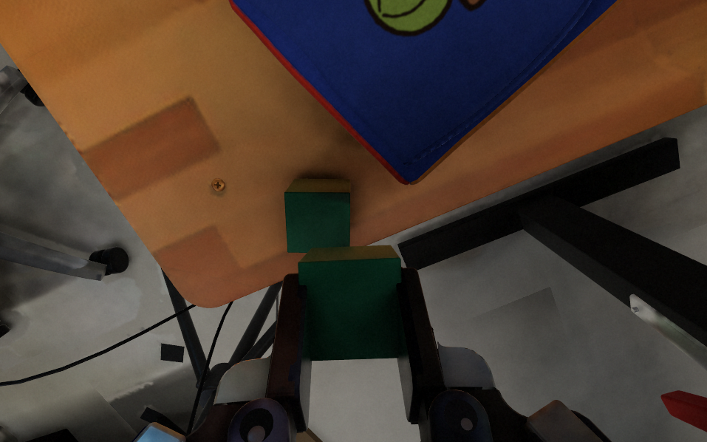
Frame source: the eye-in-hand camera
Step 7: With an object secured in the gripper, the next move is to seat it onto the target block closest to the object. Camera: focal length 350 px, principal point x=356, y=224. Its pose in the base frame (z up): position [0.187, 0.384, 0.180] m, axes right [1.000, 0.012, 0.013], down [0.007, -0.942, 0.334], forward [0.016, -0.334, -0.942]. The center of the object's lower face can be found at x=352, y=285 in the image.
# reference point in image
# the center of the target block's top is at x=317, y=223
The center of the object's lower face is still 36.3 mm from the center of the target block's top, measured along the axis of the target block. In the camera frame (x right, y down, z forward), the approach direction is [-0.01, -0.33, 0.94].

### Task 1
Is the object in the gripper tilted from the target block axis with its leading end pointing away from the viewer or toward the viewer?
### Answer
away
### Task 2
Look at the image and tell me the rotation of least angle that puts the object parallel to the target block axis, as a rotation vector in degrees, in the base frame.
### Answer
[16, 1, 0]
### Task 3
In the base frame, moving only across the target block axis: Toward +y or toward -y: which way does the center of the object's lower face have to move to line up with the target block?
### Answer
+y
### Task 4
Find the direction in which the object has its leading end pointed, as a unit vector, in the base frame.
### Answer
[0.02, -0.27, -0.96]
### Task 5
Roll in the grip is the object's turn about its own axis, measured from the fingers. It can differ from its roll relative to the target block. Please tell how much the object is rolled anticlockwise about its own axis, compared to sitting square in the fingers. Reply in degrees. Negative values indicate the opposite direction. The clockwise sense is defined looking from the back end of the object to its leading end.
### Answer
0
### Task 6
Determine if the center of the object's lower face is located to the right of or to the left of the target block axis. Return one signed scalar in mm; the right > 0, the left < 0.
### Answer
17.0
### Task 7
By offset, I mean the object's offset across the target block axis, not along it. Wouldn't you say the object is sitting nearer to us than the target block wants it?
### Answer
No
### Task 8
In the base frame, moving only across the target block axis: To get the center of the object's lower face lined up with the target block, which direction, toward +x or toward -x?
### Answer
-x
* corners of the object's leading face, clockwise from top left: x=311, y=247, x=391, y=244, x=393, y=323, x=314, y=325
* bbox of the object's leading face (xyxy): [311, 244, 393, 325]
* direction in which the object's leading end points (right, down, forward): [0.00, -0.07, 1.00]
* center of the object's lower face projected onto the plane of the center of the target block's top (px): x=352, y=246
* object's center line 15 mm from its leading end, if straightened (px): x=352, y=308
